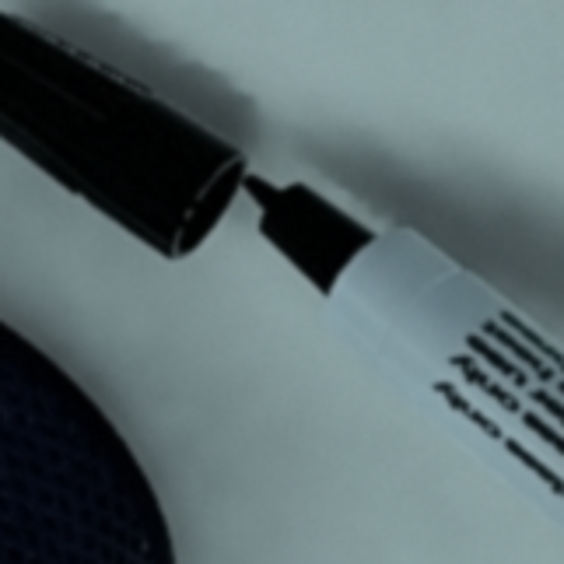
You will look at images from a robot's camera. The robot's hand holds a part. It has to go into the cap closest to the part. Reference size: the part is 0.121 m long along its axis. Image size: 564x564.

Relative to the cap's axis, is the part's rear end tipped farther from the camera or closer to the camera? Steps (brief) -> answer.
If it were straight, the part would be seen about 78° from end-on
It's seen about 60° from end-on
Its rear end leans 78 - 60 = 18° closer to the camera, so its leading end points farther from the camera
=> Closer
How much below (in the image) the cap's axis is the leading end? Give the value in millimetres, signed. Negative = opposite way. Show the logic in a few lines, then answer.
Leading end at x=248, y=180, cap at x=210, y=207
Gap along the axis ≈ 2.8 mm
Pushed straight in, it lands at x=227, y=166
Its miss has a component of 43.6 px up in the image
Scale that way ≈ 8.3 px/mm
Offset = 43.6 / 8.3 = 5.3 mm
=> -5.3
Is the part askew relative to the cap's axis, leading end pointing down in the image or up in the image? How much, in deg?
Up, 5°
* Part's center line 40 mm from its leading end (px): x=498, y=385
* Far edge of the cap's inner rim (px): x=221, y=214
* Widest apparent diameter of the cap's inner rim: 111 px
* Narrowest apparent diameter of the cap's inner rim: 27 px
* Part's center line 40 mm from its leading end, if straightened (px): x=531, y=370
